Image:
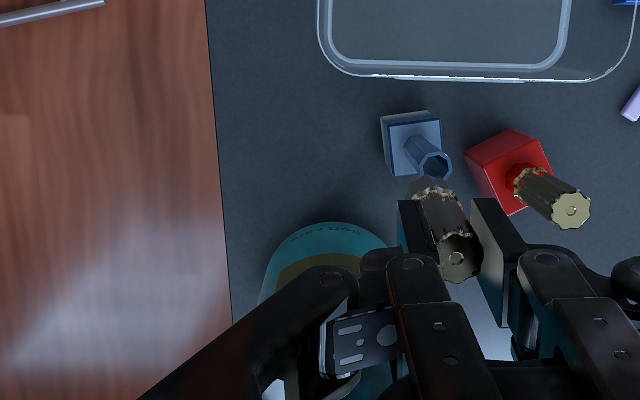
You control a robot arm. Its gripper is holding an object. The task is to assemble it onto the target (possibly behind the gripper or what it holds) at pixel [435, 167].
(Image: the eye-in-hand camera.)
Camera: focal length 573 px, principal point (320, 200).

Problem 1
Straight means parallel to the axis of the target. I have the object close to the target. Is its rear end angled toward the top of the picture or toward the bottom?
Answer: Bottom
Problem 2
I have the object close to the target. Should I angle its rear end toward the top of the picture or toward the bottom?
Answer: Top
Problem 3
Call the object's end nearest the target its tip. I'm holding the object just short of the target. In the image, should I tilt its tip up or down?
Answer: Down
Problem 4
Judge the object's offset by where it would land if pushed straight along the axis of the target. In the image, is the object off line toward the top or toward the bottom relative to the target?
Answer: Toward the bottom
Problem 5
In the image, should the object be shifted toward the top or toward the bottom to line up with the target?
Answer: Toward the top
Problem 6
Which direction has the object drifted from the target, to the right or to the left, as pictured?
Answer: It has drifted to the left.
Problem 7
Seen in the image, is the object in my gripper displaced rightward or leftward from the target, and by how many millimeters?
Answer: Leftward, 6 mm
